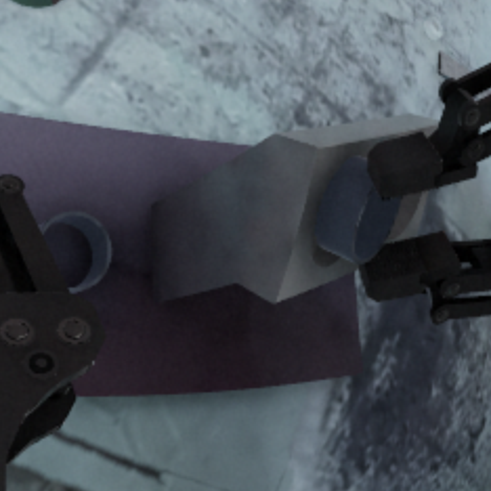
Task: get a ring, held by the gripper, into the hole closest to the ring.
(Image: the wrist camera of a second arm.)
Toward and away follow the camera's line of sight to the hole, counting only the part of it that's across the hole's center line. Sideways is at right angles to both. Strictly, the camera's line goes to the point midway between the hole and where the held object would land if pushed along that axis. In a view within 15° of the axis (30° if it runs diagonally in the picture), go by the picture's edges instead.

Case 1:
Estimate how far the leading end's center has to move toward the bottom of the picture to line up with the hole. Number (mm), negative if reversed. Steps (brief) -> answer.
Leading end at [343, 202], hole at [342, 218]
Gap along the axis ≈ 0.3 mm
Pushed straight in, it lands at [342, 202]
Its miss has a component of 14.5 px toward the top of the picture
Scale that way ≈ 3.34 px/mm
Offset = 14.5 / 3.34 = 4.3 mm
Final answer: 4.3
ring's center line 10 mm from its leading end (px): [367, 212]
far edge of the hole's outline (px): [360, 225]
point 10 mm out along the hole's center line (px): [366, 227]
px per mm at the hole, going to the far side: 1.3
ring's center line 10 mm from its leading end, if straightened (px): [367, 212]
